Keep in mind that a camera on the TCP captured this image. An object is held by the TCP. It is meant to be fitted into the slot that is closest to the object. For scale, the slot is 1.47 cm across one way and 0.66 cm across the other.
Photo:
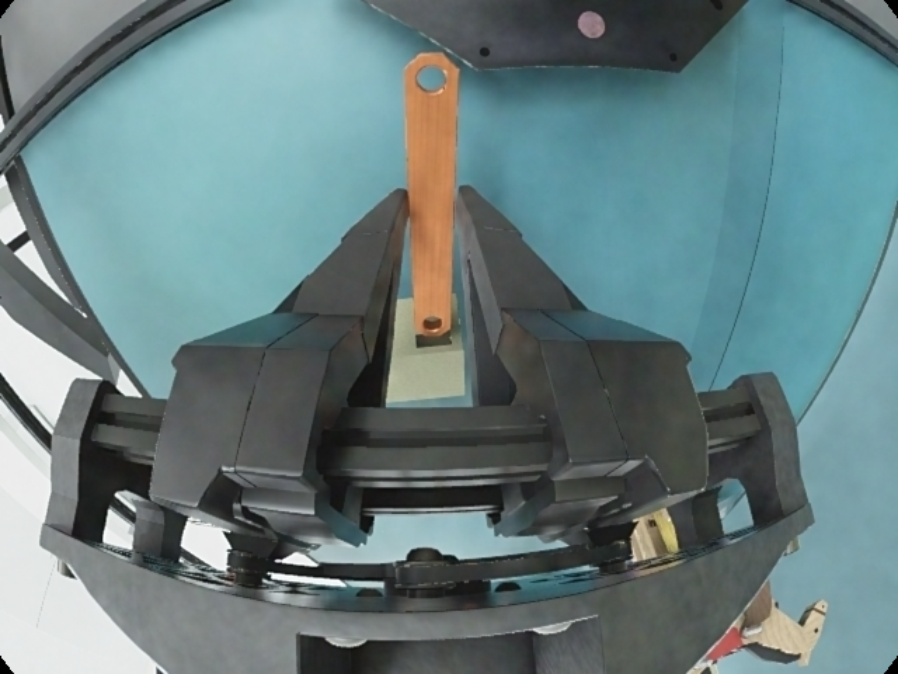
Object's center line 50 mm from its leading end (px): (431, 224)
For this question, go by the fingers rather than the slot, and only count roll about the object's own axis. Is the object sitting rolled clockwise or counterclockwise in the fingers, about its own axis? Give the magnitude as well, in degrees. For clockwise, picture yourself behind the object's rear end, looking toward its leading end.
0 degrees
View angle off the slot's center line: 33 degrees
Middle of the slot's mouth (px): (433, 339)
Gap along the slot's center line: 2 mm
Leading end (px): (432, 331)
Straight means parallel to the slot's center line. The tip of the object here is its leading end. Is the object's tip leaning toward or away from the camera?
It's leaning toward the camera.
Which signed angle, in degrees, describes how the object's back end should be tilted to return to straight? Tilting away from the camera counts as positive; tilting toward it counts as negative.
-9°
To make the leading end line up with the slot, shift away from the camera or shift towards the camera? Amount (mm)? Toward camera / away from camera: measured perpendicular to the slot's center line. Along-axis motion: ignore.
Towards, 3 mm
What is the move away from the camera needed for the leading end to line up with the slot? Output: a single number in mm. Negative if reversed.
-3
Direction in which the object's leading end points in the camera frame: [-0.02, 0.67, 0.74]
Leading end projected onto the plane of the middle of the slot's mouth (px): (433, 334)
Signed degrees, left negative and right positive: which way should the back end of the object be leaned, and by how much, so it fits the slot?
-5°
